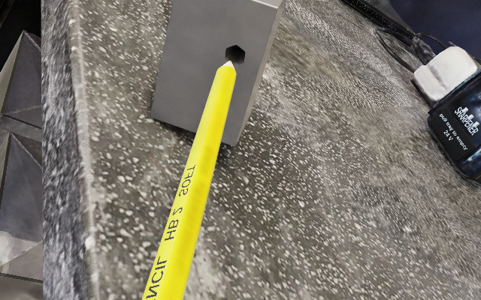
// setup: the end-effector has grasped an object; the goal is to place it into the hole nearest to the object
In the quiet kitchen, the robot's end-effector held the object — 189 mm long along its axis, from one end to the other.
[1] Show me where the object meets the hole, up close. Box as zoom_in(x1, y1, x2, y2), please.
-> zoom_in(180, 10, 280, 110)
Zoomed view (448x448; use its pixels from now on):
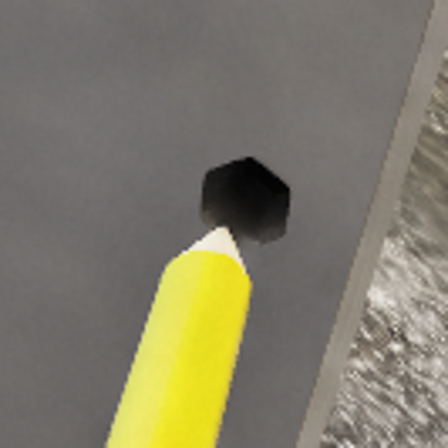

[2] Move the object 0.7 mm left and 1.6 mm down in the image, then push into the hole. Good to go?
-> No. Swing the object's rear end 7° left and 2° up in the image, pivoting on its leading end. Then make that move, and slide it straight in.

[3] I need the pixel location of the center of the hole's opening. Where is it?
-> (244,204)

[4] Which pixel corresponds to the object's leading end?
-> (224,226)

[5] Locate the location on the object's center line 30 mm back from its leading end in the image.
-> (181,376)

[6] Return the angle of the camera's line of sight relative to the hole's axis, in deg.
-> 22°

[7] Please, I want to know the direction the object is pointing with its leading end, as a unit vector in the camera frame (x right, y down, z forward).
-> [0.08, -0.51, 0.86]

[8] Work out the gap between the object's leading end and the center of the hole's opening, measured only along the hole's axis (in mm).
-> 10.8 mm

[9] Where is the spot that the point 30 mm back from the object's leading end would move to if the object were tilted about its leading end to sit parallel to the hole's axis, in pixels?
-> (129,359)

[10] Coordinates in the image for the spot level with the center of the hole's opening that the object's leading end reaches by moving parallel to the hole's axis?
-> (252,186)
